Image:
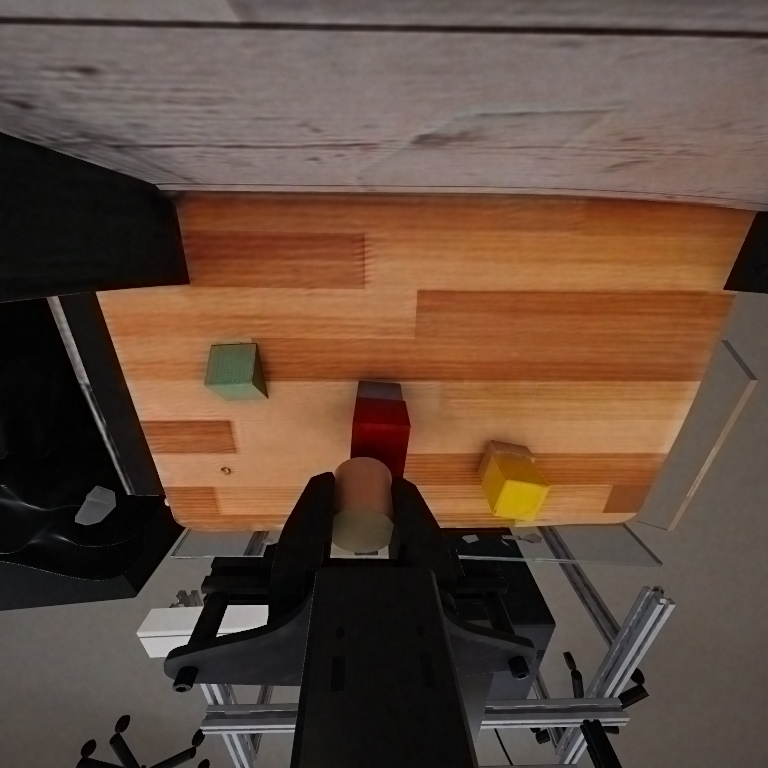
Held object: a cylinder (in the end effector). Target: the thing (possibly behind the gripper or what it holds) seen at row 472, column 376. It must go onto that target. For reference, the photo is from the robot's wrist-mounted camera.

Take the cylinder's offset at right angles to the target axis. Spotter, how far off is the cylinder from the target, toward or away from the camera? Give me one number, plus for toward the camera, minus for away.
+3.3 mm

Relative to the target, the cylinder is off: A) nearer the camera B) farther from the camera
A

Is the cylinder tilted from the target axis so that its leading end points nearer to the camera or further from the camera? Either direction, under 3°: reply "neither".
Nearer

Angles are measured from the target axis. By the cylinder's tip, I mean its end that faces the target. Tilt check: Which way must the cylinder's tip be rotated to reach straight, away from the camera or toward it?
The tip must be rotated 5° away from the camera.
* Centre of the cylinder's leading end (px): [362, 477]
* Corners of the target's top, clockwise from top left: [351, 422], [411, 426], [397, 515], [346, 512]
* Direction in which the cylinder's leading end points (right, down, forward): [0.00, -0.47, 0.88]
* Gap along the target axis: 8.0 mm
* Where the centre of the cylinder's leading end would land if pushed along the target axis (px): [363, 467]
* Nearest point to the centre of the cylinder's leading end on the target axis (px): [376, 483]
